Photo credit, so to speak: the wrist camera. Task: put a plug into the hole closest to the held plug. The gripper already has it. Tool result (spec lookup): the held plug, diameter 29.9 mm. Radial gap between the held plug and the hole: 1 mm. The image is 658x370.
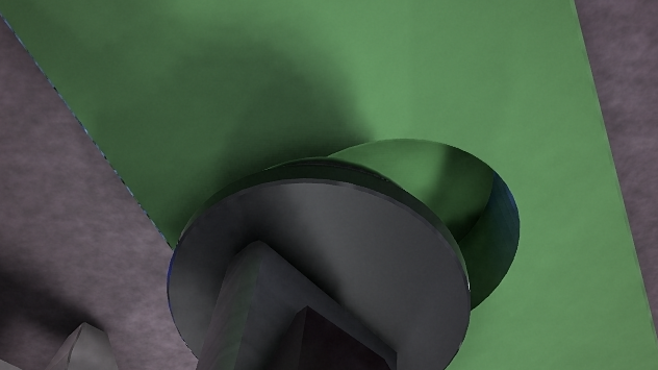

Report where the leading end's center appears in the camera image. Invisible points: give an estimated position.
(326, 237)

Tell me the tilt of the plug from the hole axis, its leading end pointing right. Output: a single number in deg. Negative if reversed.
9

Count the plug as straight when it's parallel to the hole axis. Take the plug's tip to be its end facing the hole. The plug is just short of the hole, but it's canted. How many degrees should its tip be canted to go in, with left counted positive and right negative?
+9°

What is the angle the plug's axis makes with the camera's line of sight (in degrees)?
37

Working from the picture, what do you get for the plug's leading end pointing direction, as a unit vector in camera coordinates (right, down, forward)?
[0.09, -0.52, 0.85]

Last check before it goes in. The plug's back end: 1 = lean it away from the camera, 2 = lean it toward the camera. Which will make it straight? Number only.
1

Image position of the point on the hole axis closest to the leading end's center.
(395, 273)

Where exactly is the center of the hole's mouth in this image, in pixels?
(389, 249)

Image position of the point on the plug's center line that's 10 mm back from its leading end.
(318, 296)

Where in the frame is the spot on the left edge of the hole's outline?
(259, 273)

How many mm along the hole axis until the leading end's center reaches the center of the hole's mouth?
4.3 mm

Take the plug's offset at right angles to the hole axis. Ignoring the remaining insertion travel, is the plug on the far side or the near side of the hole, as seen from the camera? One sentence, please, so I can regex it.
It is on the near side.

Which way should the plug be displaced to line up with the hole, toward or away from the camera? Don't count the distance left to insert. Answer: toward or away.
away

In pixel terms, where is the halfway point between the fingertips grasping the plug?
(303, 344)

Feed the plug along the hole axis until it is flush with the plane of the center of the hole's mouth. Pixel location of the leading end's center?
(323, 213)
